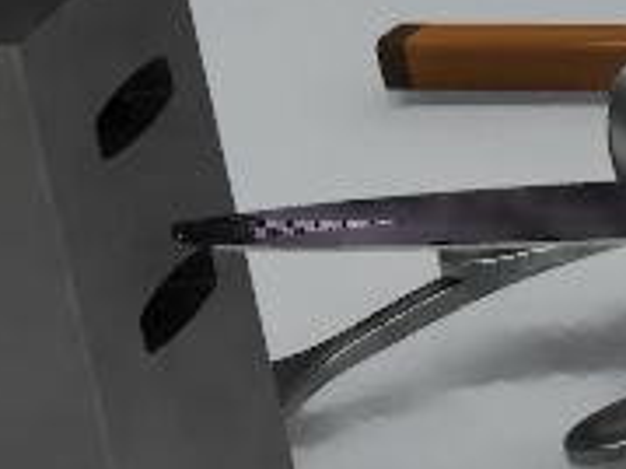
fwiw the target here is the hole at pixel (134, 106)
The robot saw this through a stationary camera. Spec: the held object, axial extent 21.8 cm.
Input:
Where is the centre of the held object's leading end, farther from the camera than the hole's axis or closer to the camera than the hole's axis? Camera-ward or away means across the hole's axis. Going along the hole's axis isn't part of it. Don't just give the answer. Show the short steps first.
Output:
Leading end at x=169, y=230, hole at x=134, y=106
Gap along the axis ≈ 5.6 mm
Pushed straight in, it lands at x=121, y=234
Its miss has a component of 23.7 px closer to the camera
Scale that way ≈ 3.9 px/mm
Offset = 23.7 / 3.9 = 6.1 mm
Answer: closer

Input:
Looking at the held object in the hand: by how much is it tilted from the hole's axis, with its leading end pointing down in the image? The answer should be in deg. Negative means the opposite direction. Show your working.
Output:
Leading end at x=169, y=230
30 mm back along its center line: x=433, y=220
If it were straight, that would be at x=427, y=209
The difference has a component of 11.6 px down in the image
At about 9.51 px/mm, that's 11.6 / 9.51 = 1.2 mm
Its rear end leans asin(1.2 / 30) = 2° that way, so its leading end points up in the image
Answer: -2
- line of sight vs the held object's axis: 68°
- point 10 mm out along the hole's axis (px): x=219, y=99
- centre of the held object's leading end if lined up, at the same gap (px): x=182, y=102
